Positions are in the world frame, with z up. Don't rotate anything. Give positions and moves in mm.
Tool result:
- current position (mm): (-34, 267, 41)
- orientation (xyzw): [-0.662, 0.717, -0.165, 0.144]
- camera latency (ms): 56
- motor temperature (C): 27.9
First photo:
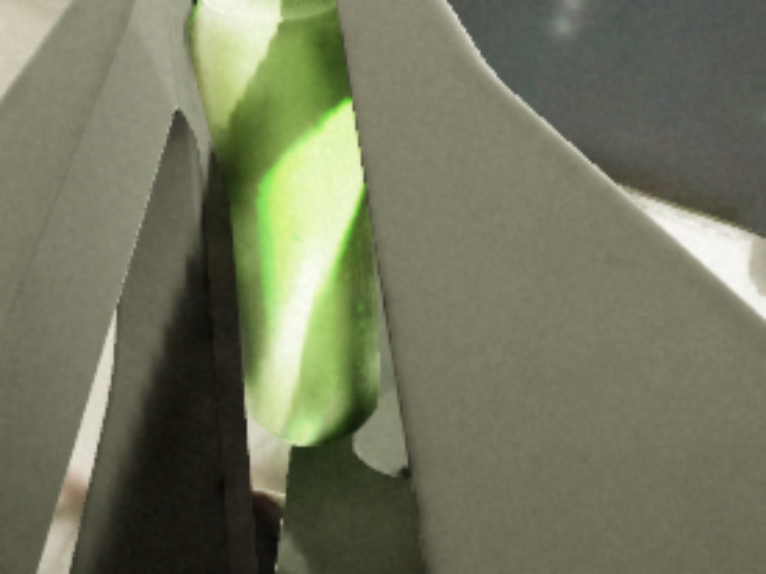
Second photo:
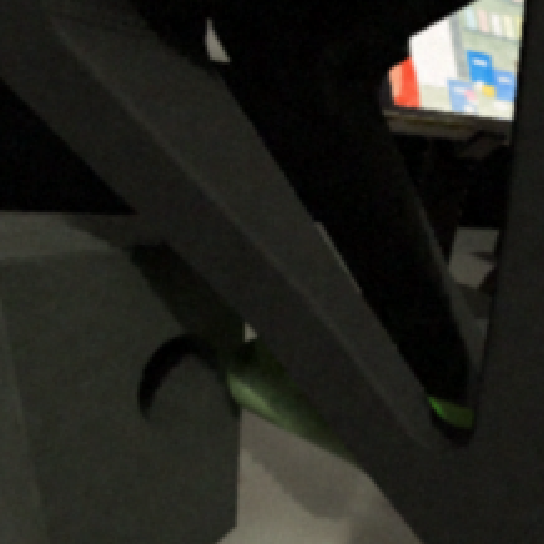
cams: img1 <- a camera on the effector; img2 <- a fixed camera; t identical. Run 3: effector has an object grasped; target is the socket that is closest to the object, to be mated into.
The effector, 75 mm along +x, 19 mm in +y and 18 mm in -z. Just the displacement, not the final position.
(75, 19, -18)
